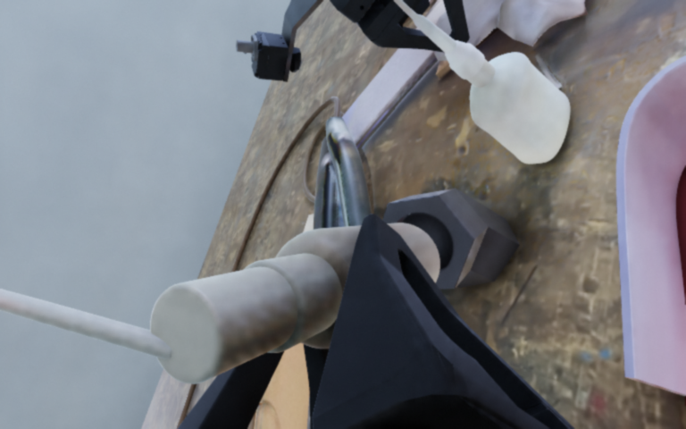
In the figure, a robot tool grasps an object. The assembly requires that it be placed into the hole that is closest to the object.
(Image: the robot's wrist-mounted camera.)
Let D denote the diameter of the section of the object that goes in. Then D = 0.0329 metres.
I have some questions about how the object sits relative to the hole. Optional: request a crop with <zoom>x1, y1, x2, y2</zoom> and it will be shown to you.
<zoom>170, 9, 590, 429</zoom>
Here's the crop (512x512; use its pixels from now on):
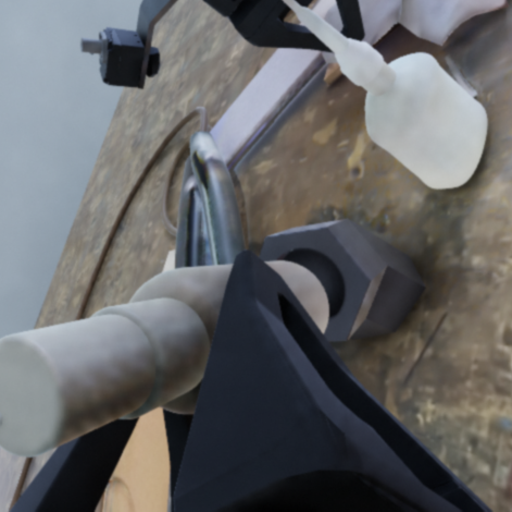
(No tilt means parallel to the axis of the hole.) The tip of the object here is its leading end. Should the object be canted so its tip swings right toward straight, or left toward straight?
Right
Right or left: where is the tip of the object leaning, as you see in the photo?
left
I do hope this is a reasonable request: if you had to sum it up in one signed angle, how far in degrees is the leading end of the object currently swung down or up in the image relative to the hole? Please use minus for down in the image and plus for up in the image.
-9°
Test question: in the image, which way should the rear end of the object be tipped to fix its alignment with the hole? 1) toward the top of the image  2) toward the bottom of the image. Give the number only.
2
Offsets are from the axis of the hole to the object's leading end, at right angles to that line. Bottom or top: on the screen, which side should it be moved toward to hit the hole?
bottom
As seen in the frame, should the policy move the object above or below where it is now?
Below
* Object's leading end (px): (283, 307)
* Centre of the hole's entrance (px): (304, 287)
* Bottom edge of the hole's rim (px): (303, 326)
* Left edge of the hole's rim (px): (267, 283)
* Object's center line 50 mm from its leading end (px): (221, 328)
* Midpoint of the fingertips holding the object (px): (208, 300)
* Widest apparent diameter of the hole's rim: 82 px
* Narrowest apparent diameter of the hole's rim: 74 px
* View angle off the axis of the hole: 23 degrees
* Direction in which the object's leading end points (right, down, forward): [0.45, 0.00, 0.89]
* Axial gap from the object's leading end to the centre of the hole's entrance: 39 mm
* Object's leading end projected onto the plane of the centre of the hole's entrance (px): (317, 284)
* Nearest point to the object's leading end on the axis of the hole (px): (268, 311)
